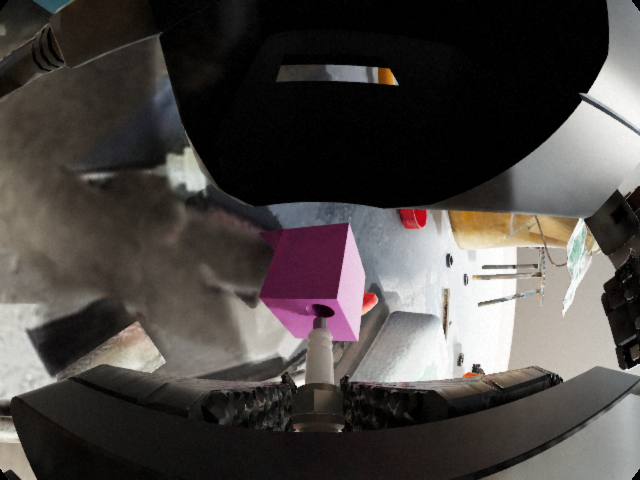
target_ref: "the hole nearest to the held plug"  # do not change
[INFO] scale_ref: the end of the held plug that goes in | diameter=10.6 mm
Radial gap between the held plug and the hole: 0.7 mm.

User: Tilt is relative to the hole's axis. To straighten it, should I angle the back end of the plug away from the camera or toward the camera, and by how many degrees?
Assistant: Away from the camera, 9 degrees
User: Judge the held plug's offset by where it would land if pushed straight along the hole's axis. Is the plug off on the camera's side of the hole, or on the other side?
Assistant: the other side
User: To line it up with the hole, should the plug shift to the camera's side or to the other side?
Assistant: the camera's side
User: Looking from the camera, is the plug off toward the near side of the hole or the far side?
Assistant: Far side
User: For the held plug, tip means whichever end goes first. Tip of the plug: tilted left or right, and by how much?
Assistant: Left by 9°
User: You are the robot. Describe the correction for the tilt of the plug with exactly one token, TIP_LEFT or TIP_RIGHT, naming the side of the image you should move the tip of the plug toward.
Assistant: TIP_RIGHT
